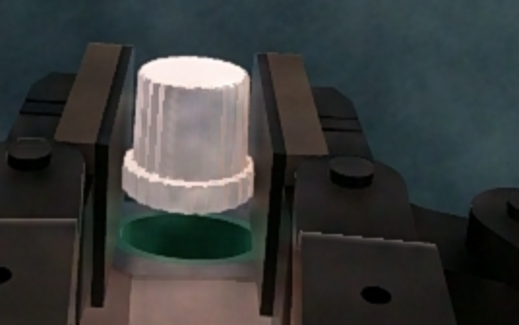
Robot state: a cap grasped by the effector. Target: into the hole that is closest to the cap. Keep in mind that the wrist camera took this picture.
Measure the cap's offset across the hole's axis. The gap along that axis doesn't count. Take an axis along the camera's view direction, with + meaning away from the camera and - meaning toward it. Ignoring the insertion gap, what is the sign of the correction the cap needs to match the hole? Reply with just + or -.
+
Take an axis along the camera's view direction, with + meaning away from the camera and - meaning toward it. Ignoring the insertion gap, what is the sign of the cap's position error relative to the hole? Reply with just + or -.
-
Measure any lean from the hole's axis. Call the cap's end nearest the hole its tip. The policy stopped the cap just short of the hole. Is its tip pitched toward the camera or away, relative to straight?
Its tip is pitched away from the camera.
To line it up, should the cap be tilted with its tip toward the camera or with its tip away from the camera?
Tilt it 8° with its tip toward the camera.
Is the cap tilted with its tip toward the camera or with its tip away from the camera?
It's tilted 8° with its tip away from the camera.
